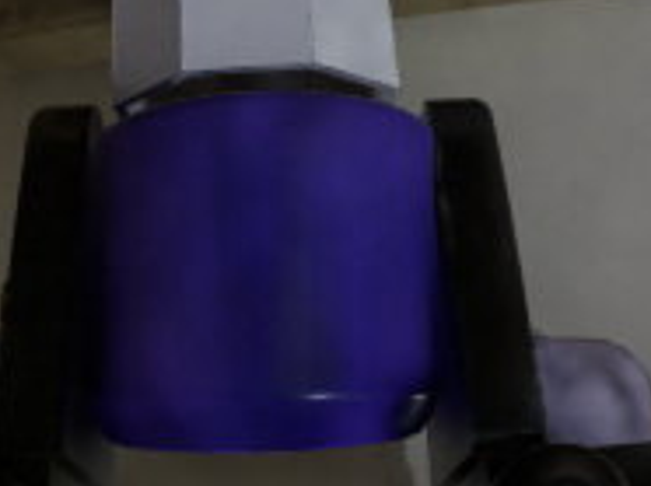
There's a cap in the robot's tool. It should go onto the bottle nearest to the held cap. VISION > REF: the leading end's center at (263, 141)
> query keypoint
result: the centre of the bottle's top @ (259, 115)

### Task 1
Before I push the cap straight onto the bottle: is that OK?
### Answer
Yes. It's lined up and straight, so slide it straight on.

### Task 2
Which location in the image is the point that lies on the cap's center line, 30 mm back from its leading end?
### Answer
(271, 429)

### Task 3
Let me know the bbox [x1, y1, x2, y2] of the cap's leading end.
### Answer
[92, 84, 433, 179]

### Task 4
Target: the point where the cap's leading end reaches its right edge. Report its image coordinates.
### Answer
(432, 134)

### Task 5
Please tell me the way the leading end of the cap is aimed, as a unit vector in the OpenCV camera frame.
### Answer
[-0.02, -0.96, 0.29]

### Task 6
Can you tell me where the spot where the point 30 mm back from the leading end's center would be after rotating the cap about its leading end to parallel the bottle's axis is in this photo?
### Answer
(276, 429)

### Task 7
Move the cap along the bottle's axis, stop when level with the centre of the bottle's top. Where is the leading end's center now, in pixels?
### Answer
(262, 114)

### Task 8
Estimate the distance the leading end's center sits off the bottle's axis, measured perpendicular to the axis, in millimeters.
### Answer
0 mm
